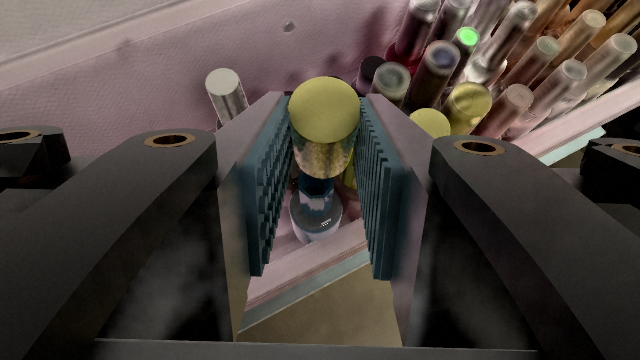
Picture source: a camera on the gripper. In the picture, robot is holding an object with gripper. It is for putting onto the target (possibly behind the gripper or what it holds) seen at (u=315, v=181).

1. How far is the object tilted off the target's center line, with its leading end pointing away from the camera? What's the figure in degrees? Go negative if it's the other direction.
5
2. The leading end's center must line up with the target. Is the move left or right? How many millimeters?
Left, 2.5 mm
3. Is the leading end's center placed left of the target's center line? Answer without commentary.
No
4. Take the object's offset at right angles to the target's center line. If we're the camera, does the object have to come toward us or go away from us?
toward us
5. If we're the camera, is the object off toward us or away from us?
away from us
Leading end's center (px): [322, 151]
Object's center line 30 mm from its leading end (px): [324, 116]
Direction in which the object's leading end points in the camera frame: [-0.01, 0.26, 0.96]
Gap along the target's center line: 24.4 mm
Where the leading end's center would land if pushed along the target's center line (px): [321, 175]
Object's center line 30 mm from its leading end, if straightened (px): [325, 107]
